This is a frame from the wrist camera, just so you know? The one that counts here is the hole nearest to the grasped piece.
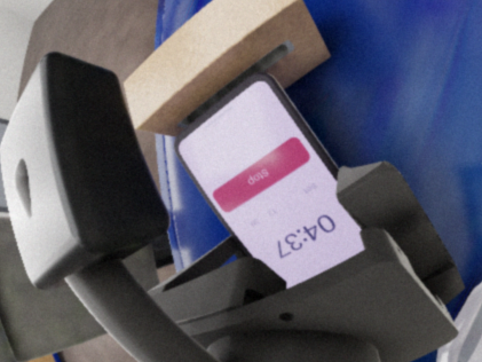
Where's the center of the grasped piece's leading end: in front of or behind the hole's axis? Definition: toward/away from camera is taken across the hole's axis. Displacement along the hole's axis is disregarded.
In front
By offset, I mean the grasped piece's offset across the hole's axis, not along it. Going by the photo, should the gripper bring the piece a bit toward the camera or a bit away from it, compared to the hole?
A bit away from the camera, 2 mm.
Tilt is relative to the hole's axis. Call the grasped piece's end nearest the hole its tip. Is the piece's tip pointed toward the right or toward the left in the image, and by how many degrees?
Toward the left, 7°
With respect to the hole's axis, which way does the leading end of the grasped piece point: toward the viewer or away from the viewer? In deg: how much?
Toward, 14°
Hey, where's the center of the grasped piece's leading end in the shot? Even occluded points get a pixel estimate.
[213, 105]
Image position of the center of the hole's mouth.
[232, 87]
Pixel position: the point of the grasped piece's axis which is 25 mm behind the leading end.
[236, 141]
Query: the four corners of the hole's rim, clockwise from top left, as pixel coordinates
[179, 122], [283, 42], [290, 51], [191, 125]
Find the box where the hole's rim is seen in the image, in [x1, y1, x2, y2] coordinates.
[179, 42, 290, 125]
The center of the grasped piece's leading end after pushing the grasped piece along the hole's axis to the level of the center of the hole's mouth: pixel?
[209, 96]
